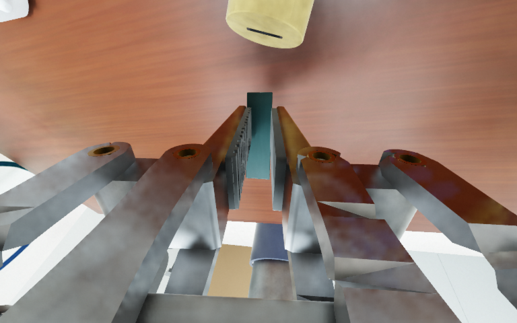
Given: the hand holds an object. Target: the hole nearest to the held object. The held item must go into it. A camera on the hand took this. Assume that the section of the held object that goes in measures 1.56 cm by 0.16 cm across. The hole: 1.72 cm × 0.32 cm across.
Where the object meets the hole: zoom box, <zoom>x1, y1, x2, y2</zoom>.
<zoom>180, 0, 410, 230</zoom>
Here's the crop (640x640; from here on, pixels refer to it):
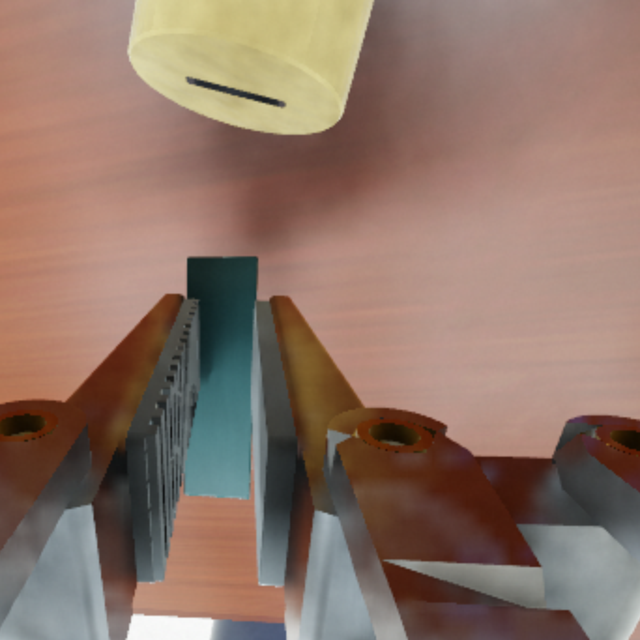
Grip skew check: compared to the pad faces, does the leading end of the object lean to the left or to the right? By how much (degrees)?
0 degrees
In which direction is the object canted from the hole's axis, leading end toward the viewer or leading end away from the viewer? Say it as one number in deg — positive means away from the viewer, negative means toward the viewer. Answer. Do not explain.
8
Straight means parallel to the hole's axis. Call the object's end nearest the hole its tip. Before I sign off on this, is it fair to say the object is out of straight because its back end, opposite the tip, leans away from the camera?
No
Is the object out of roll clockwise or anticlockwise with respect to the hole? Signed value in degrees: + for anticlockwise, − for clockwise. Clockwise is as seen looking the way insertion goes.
7
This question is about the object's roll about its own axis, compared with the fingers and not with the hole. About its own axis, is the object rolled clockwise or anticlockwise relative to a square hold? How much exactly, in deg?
Anticlockwise, 8 degrees
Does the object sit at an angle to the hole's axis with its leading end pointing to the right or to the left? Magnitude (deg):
Left, 12 degrees
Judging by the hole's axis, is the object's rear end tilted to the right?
Yes
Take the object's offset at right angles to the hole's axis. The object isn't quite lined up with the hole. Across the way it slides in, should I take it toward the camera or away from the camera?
toward
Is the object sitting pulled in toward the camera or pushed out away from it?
Pushed out away from the camera, 4 mm.
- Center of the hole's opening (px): [235, 92]
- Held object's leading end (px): [222, 256]
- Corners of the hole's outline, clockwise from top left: [191, 77], [279, 100], [278, 106], [193, 84]
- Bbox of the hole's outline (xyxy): [191, 77, 279, 106]
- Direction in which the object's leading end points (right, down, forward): [0.02, -0.99, -0.17]
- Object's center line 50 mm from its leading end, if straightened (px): [173, 468]
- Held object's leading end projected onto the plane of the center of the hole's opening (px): [256, 106]
